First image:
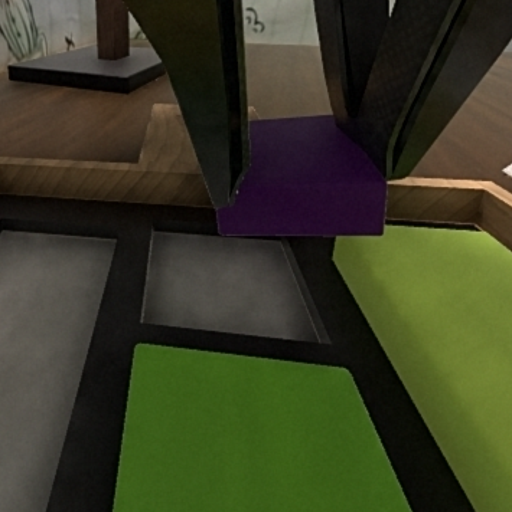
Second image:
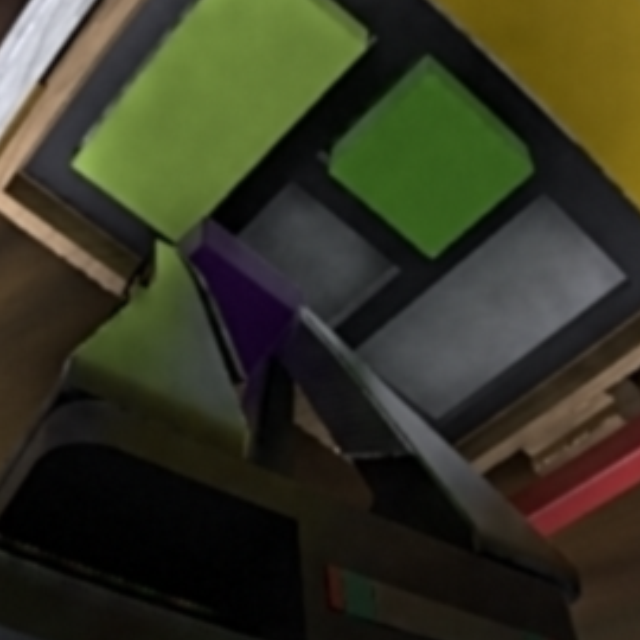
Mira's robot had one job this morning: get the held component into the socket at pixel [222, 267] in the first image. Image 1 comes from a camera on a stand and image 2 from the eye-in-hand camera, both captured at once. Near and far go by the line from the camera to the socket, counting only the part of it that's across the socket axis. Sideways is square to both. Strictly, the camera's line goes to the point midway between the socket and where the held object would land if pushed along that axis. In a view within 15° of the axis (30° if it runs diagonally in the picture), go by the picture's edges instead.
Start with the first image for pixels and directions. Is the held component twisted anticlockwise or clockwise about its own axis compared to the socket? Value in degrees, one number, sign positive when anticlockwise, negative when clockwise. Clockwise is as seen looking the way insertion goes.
-5
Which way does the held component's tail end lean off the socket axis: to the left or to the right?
Left
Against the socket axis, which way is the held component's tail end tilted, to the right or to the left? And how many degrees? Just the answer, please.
Left, 7 deg
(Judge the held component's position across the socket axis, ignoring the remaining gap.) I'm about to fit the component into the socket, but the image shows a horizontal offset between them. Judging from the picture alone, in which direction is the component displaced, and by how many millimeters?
Right, 10 mm.
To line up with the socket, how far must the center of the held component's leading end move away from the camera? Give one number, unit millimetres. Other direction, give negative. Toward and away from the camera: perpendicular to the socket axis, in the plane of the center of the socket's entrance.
-13
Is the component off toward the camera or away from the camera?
away from the camera
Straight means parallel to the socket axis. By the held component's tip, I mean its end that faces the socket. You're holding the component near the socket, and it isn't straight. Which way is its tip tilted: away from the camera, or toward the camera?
away
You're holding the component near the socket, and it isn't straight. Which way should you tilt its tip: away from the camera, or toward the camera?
toward
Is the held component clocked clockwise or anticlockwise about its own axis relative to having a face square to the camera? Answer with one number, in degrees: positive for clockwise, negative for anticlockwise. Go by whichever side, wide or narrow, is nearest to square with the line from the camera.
-8
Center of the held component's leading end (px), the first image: [284, 191]
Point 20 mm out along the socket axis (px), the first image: [229, 176]
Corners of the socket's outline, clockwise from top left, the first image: [152, 218], [282, 227], [332, 344], [139, 323]
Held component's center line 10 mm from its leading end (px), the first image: [282, 150]
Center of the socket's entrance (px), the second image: [300, 270]
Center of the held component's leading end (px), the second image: [209, 295]
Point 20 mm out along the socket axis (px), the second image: [289, 327]
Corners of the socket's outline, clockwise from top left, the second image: [291, 180], [401, 270], [307, 351], [201, 272]
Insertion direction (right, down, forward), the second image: [0.16, -0.62, 0.77]
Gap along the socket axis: 12 mm
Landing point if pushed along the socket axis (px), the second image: [220, 265]
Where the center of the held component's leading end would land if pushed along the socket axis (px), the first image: [278, 238]
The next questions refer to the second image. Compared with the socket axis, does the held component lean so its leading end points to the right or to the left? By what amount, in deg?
Left, 11 deg
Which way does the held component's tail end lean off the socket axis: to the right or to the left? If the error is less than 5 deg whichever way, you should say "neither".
Right
